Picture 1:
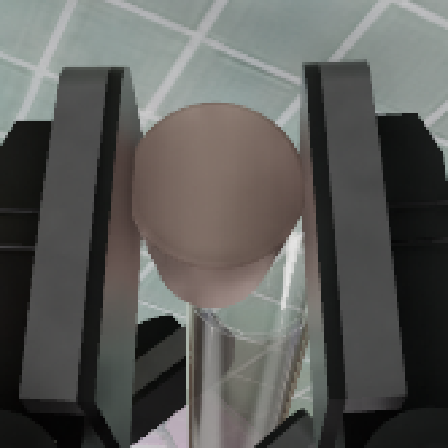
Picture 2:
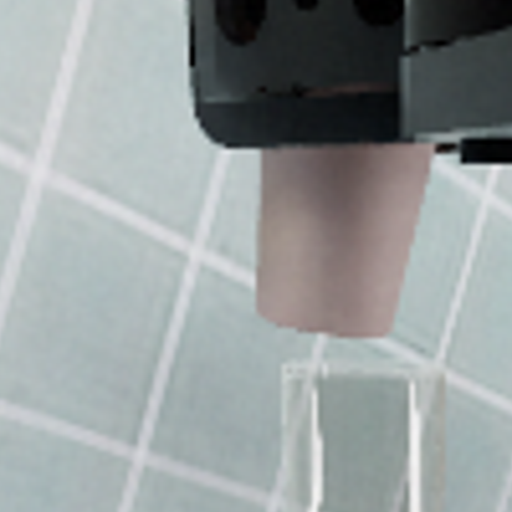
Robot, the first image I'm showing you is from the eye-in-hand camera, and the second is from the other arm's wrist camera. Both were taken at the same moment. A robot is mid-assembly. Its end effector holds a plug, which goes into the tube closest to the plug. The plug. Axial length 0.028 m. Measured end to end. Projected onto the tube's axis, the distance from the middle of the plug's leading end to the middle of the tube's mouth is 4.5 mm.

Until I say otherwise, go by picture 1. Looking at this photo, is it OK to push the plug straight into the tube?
Not yet. Tilt the plug's back end 11.4° to the far side, pivoting on its leading end. Shift the plug 6.1 mm right. Then slide it straight in.
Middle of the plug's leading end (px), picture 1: (212, 254)
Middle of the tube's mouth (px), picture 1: (255, 275)
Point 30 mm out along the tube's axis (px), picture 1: (270, 154)
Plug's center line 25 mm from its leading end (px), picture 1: (216, 189)
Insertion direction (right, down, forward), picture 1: [-0.05, 0.64, 0.77]
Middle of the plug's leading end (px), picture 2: (323, 324)
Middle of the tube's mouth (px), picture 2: (364, 364)
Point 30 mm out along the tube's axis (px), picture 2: (365, 81)
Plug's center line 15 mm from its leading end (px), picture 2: (342, 182)
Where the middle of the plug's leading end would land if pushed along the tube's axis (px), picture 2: (323, 365)
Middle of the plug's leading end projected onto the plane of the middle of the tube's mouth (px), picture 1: (211, 269)
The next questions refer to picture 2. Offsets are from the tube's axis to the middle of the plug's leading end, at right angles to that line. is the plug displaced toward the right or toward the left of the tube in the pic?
toward the left
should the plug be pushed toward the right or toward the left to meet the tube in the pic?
toward the right
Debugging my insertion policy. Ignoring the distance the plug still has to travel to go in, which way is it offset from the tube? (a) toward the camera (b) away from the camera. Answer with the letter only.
a
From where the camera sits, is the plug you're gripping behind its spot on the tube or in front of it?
In front
